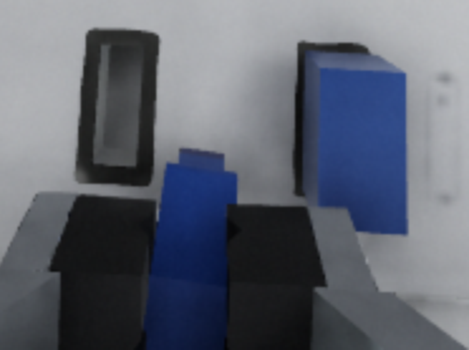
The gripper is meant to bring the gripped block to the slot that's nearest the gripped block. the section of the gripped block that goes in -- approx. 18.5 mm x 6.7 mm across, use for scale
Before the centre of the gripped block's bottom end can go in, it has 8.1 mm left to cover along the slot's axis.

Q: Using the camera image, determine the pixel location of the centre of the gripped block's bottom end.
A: (193, 212)

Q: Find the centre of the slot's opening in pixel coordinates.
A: (117, 105)

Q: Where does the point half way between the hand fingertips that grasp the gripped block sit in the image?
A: (190, 248)

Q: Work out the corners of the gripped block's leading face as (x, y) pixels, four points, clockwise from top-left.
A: (180, 146), (224, 153), (207, 279), (163, 272)

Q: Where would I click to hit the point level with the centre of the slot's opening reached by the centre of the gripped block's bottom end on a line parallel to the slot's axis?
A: (195, 193)

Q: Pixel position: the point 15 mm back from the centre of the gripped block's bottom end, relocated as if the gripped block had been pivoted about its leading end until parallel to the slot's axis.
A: (189, 257)

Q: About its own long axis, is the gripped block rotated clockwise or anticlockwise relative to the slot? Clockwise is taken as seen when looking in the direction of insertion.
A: Clockwise

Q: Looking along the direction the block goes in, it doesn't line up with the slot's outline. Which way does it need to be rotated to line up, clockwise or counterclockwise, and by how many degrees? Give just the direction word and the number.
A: counterclockwise 5

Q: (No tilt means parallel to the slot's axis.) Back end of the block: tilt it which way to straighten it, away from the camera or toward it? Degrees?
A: Toward the camera, 5°

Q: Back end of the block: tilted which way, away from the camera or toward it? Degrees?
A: Away from the camera, 5°

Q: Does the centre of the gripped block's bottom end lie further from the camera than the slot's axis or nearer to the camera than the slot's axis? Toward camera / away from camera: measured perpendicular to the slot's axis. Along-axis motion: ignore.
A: Further

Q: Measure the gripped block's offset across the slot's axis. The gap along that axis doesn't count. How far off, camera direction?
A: 9 mm too far from the camera.

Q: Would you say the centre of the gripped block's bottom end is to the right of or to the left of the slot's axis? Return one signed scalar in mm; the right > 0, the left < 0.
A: +17

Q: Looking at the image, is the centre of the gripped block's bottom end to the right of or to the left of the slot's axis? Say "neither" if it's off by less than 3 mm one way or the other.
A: Right
